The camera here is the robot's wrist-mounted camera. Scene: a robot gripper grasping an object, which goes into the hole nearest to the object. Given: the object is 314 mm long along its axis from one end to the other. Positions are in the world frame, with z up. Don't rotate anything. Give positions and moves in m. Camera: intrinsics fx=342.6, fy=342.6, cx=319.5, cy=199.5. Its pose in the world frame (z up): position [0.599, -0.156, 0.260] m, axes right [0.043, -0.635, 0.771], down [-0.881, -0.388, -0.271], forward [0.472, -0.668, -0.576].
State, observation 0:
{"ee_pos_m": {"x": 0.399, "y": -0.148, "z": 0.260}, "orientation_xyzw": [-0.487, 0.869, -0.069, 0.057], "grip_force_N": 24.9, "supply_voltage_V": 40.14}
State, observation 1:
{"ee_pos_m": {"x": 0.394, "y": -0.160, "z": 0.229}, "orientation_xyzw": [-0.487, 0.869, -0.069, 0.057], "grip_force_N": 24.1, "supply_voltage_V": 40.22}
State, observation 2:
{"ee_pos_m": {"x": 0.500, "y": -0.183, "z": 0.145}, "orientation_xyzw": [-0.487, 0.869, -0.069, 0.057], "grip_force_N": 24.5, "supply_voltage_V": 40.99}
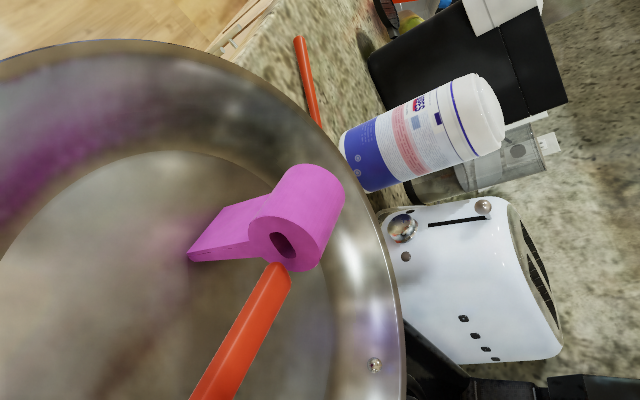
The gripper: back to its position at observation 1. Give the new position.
{"x": 0.394, "y": -0.160, "z": 0.229}

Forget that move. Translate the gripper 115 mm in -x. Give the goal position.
{"x": 0.385, "y": -0.183, "z": 0.145}

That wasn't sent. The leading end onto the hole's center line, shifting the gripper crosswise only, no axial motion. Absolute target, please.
{"x": 0.504, "y": -0.175, "z": 0.148}

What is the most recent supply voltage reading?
40.99 V
